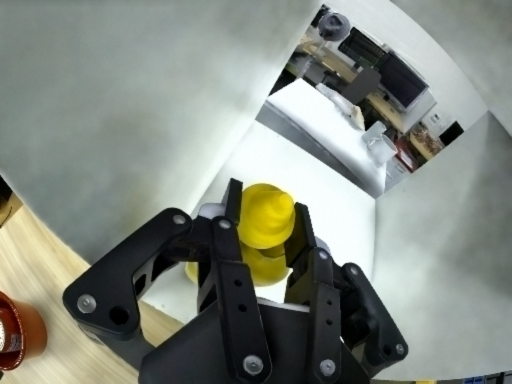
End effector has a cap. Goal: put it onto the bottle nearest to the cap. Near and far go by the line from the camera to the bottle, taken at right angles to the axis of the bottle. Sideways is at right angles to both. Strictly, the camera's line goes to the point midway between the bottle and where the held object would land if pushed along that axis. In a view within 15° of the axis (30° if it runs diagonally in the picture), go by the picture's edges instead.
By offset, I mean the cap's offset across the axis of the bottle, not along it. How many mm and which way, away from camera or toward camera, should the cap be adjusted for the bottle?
5.7 mm away from the camera.
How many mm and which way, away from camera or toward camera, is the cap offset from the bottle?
5.7 mm toward the camera.
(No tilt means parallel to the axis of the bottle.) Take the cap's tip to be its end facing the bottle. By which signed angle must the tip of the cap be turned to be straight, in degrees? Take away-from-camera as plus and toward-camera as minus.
-9°
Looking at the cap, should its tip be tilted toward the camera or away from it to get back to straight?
toward
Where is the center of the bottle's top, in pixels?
(271, 235)
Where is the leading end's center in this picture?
(260, 218)
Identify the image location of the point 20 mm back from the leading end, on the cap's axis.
(273, 209)
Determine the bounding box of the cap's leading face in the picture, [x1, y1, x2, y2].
[230, 189, 287, 249]
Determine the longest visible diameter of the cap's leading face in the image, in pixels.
61 px
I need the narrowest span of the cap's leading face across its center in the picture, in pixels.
55 px
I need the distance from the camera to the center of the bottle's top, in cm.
15.4 cm
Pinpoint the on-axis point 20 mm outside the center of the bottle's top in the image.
(285, 223)
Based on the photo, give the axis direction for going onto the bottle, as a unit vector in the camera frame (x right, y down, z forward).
[-0.38, 0.49, 0.78]
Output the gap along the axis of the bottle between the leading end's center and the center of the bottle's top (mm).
11.8 mm
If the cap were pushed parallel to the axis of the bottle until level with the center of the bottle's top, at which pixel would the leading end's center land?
(253, 225)
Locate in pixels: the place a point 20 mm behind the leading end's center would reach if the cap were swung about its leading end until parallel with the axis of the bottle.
(274, 203)
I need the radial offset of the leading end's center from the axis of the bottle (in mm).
14.1 mm
